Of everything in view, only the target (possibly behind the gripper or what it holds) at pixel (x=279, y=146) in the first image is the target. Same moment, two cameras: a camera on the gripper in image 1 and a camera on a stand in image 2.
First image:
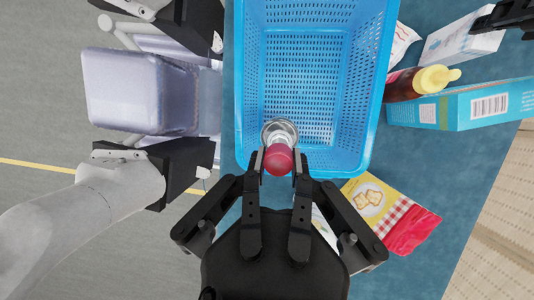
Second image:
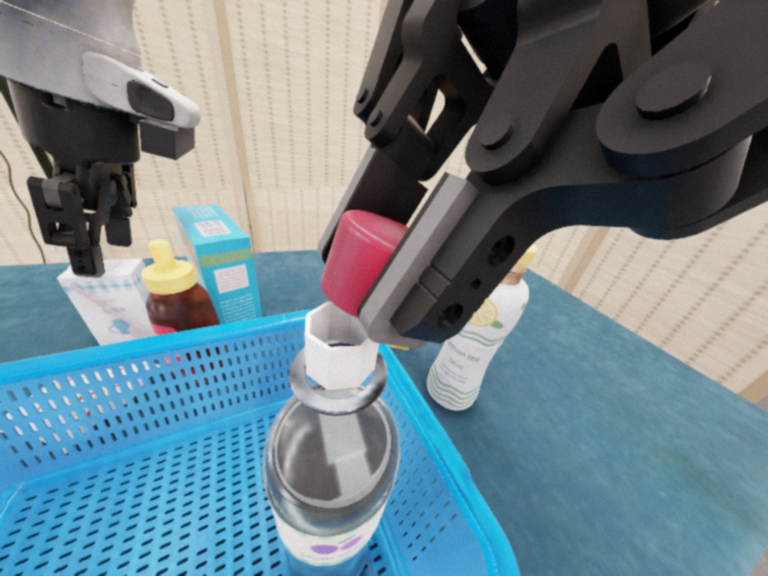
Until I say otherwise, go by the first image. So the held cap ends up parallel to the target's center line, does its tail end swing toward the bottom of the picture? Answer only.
No

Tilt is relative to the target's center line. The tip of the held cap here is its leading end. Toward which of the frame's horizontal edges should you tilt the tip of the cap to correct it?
Toward the bottom edge

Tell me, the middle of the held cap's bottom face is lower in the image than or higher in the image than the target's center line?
Lower

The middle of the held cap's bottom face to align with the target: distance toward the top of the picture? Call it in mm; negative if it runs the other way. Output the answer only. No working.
7.5

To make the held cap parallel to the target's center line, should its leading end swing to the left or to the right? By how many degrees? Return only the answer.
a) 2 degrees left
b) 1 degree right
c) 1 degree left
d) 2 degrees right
a
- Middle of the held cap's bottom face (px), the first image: [278, 154]
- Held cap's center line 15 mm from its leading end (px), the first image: [278, 162]
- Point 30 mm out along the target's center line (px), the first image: [279, 152]
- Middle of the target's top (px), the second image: [343, 322]
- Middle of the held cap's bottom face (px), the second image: [368, 293]
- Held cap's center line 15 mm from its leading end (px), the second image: [387, 249]
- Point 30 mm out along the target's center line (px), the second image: [349, 231]
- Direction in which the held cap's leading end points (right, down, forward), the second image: [-0.37, 0.83, 0.42]
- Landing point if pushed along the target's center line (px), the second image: [365, 318]
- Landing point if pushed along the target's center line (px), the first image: [279, 152]
